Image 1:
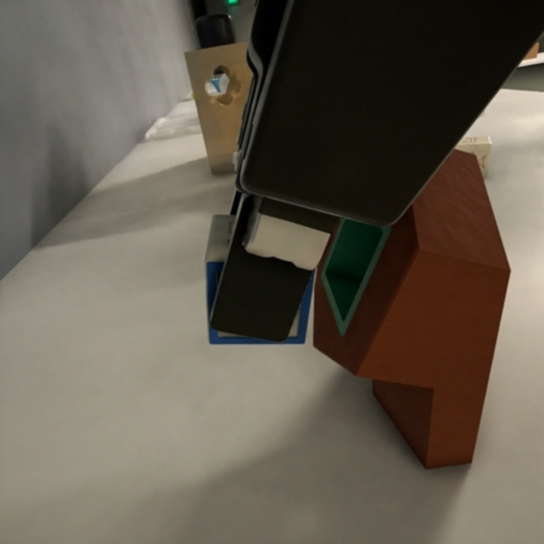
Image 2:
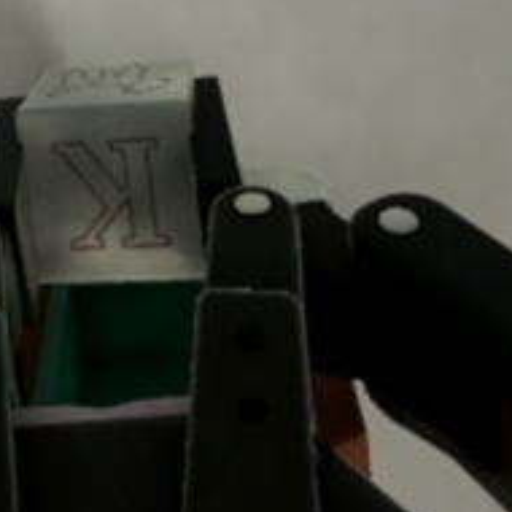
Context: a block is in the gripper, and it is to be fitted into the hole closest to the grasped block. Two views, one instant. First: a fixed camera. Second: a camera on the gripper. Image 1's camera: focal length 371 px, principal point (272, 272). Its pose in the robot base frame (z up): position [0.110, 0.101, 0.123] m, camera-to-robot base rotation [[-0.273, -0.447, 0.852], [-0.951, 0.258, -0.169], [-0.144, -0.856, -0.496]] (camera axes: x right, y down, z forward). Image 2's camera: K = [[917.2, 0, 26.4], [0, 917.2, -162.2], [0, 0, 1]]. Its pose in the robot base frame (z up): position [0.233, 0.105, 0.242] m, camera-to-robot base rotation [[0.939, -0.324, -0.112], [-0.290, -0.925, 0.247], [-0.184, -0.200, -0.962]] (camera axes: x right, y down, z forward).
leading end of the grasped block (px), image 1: (304, 278)
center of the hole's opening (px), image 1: (349, 255)
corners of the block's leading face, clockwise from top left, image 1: (303, 215), (319, 261), (306, 346), (294, 289)
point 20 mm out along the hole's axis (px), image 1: (289, 242)
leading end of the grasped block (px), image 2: (130, 244)
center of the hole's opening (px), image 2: (147, 340)
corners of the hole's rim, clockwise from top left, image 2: (68, 285), (229, 279), (244, 409), (50, 412)
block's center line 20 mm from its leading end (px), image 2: (116, 136)
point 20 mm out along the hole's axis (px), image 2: (133, 239)
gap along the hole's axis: 12 mm
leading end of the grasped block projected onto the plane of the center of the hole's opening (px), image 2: (138, 301)
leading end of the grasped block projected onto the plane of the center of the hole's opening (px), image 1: (339, 285)

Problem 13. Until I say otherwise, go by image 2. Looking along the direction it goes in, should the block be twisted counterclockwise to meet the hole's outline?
Yes.

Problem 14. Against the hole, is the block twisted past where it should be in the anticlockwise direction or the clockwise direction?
clockwise

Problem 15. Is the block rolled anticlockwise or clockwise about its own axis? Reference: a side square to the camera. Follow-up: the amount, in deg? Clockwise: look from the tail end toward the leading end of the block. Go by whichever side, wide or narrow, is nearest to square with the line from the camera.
8.8 degrees clockwise

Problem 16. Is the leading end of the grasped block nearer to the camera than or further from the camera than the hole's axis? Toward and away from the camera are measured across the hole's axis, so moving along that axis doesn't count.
further

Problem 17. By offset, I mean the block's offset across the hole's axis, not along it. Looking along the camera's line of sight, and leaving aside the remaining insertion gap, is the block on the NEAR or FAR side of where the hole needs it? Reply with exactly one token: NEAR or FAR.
FAR

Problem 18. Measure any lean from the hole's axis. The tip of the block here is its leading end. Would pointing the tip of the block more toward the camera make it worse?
Yes

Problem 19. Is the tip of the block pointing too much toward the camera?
Yes

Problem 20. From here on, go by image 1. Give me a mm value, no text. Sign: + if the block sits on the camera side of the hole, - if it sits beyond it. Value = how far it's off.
-3

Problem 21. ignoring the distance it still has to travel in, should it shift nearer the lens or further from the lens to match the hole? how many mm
nearer the lens, 3 mm
